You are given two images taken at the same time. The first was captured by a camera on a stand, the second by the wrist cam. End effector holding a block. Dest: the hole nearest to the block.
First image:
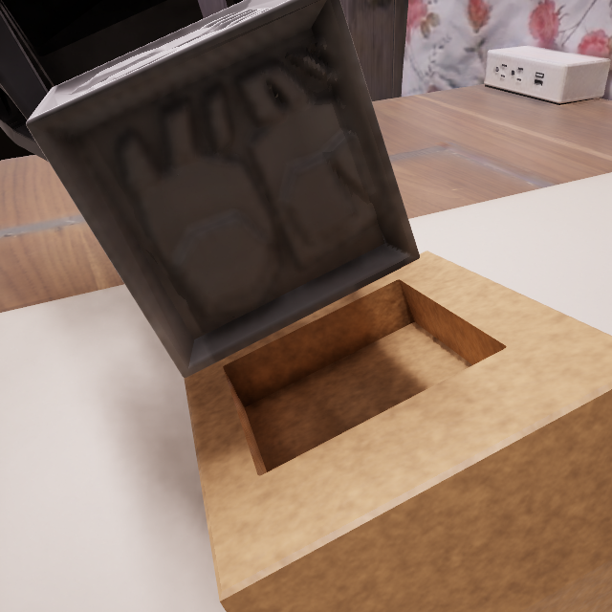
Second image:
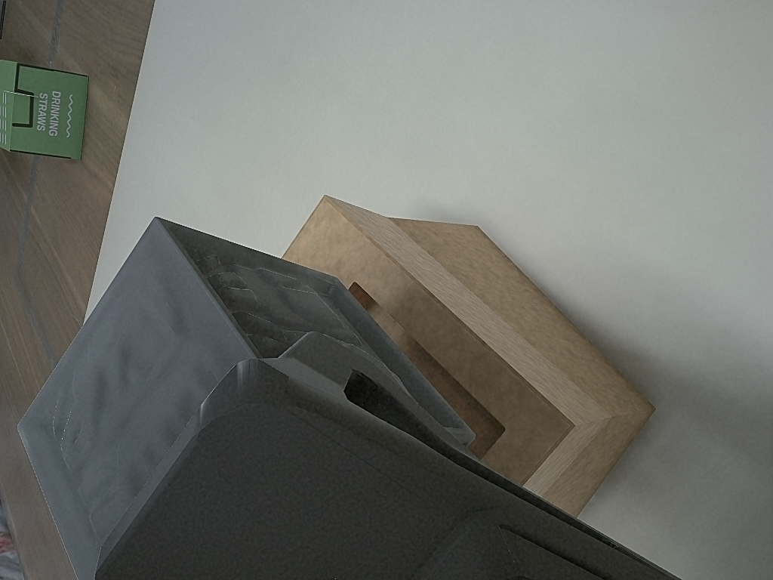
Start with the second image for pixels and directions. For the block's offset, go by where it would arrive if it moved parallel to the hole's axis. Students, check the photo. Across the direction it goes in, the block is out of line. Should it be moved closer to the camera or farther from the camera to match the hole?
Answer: Farther
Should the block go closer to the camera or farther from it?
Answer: Farther
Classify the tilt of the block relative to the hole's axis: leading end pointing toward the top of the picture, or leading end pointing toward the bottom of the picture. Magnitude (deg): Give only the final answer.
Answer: 7° down
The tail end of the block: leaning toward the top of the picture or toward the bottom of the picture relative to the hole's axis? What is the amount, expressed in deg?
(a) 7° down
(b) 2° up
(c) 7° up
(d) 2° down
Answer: c
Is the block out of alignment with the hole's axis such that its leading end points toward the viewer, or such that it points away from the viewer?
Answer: toward
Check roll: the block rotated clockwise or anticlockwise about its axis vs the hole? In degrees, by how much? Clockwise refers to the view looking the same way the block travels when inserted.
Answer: 1° clockwise
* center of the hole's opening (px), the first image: (342, 358)
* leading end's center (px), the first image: (272, 270)
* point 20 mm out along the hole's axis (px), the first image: (312, 288)
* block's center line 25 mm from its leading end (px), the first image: (228, 176)
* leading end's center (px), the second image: (331, 436)
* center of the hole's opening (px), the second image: (361, 432)
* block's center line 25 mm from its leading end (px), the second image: (253, 432)
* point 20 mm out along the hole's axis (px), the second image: (318, 438)
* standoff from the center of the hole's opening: 0.0266 m
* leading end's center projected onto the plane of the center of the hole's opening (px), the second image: (388, 428)
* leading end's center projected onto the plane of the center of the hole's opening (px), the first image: (313, 361)
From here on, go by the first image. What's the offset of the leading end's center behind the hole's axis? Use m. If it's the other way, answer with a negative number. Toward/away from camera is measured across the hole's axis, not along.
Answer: 0.0047
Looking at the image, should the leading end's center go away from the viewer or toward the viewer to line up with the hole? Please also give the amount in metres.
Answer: 0.0047 m toward
